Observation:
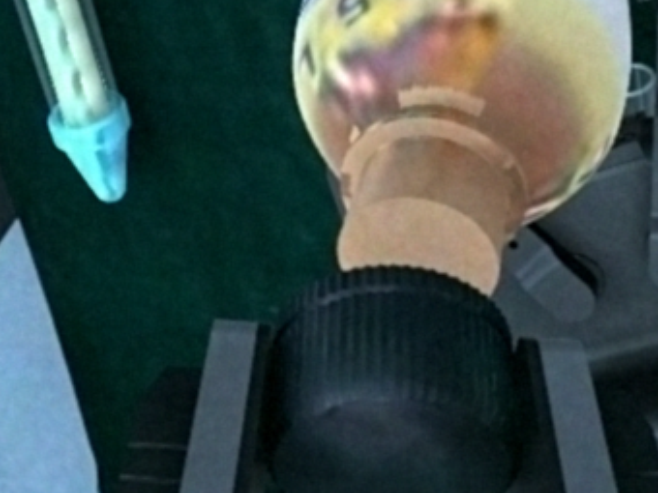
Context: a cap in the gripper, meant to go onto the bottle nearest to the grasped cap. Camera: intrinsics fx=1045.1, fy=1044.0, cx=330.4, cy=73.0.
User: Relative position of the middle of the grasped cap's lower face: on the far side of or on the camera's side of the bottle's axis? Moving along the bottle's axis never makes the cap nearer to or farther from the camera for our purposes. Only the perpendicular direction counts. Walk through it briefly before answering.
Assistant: Leading end at (390, 346), bottle at (417, 261)
Gap along the axis ≈ 27.6 mm
Pushed straight on, it lands at (422, 203)
Its miss has a component of 57.5 px towards the camera
Scale that way ≈ 4.99 px/mm
Offset = 57.5 / 4.99 = 11.5 mm
=> camera's side
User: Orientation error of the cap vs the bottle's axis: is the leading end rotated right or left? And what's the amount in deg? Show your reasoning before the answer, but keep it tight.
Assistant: Leading end at (390, 346)
10 mm back along its center line: (391, 416)
If it were straight, that would be at (376, 411)
The difference has a component of 15.6 px right
At about 8.66 px/mm, that's 15.6 / 8.66 = 1.8 mm
Its tail end leans asin(1.8 / 10) = 10° that way, so its leading end points left
=> left, 10°
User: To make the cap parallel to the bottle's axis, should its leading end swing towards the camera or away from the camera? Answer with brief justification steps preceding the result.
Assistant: Leading end at (390, 346)
10 mm back along its center line: (391, 416)
If it were straight, that would be at (376, 411)
The difference has a component of 1.8 px away from the camera
At about 5.51 px/mm, that's 1.8 / 5.51 = 0.3 mm
Its tail end leans asin(0.3 / 10) = 2° that way, so its leading end points towards the camera
=> away
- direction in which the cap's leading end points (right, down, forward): [0.04, -0.60, 0.80]
